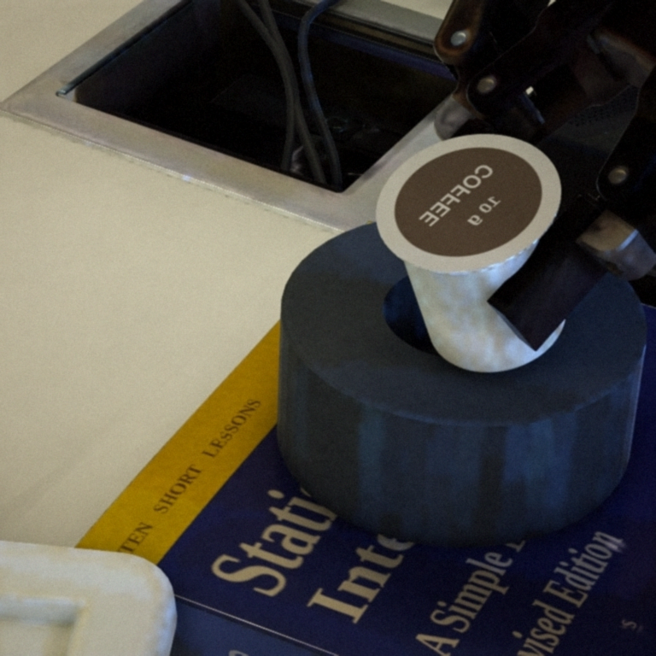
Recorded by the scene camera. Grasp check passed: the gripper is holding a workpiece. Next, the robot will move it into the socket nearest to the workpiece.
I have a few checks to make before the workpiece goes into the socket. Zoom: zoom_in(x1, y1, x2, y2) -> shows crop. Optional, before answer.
zoom_in(266, 60, 656, 450)
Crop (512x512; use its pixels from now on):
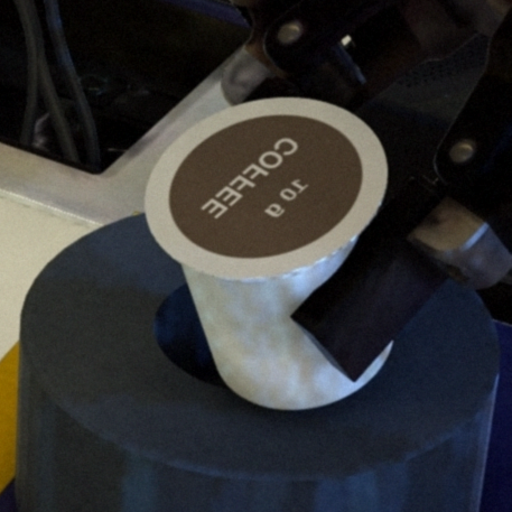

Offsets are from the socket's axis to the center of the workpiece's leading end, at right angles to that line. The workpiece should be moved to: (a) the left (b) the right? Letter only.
a

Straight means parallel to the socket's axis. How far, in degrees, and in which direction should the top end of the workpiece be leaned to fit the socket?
13° to the right

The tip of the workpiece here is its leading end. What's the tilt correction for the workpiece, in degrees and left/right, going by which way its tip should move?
13° left

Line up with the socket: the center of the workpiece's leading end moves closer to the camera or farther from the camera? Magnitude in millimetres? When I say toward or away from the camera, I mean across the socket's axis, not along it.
Farther, 12 mm

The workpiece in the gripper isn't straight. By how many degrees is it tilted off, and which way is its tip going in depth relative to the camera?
14°, tip away from the camera

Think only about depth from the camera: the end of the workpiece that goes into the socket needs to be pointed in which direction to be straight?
Toward the camera

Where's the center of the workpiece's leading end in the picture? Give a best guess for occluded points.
(304, 342)

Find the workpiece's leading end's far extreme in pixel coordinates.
(305, 274)

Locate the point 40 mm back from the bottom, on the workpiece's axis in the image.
(271, 208)

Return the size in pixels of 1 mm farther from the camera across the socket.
2.8

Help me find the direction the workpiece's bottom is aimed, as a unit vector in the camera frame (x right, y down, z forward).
[0.21, 0.65, 0.73]

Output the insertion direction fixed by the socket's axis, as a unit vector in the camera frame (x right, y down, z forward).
[-0.04, 0.81, 0.59]

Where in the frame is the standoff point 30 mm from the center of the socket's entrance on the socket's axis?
(270, 210)

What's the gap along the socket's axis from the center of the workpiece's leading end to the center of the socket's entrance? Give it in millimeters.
7 mm

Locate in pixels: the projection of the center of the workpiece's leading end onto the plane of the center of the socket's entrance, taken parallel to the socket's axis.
(301, 368)

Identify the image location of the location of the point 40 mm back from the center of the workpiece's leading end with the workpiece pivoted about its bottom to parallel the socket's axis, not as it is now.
(320, 178)

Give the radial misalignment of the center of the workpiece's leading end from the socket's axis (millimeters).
16 mm
